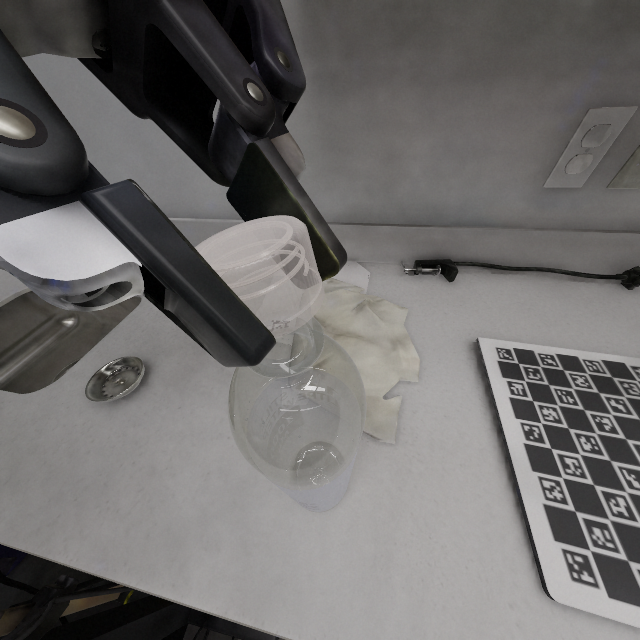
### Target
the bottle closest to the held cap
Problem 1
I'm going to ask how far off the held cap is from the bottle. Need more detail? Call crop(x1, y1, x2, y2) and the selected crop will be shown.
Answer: crop(180, 190, 410, 420)
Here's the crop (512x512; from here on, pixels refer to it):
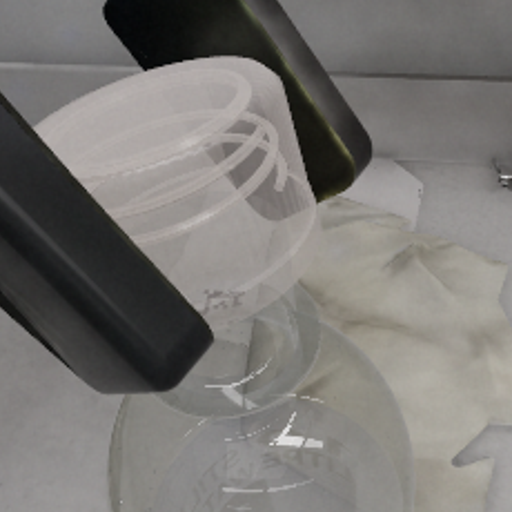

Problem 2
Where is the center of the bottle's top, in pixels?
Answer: (227, 325)

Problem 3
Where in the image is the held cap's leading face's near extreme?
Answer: (224, 327)

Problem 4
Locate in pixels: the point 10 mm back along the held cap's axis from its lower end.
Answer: (176, 185)

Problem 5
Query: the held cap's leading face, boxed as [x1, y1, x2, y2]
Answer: [93, 186, 321, 339]

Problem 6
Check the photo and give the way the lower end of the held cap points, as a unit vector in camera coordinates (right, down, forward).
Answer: [0.22, 0.72, 0.66]

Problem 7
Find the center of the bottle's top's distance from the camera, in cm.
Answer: 8.4 cm

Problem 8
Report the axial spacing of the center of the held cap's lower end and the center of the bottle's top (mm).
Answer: 19.9

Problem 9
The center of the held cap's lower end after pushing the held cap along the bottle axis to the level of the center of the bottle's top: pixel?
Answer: (231, 343)

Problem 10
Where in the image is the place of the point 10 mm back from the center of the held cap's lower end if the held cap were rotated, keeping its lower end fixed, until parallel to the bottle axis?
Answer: (189, 187)

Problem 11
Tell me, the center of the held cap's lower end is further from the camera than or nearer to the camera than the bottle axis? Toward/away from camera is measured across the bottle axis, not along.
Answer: nearer

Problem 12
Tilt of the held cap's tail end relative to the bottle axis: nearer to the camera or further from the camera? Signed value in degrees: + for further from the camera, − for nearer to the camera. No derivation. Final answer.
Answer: 7

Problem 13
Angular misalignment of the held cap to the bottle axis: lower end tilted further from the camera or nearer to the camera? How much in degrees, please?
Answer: 7° nearer

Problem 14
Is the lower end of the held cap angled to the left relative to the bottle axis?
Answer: no

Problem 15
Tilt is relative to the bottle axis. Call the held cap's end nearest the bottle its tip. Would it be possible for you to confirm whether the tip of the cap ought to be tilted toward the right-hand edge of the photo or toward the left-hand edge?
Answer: It ought to be tilted toward the left-hand edge.
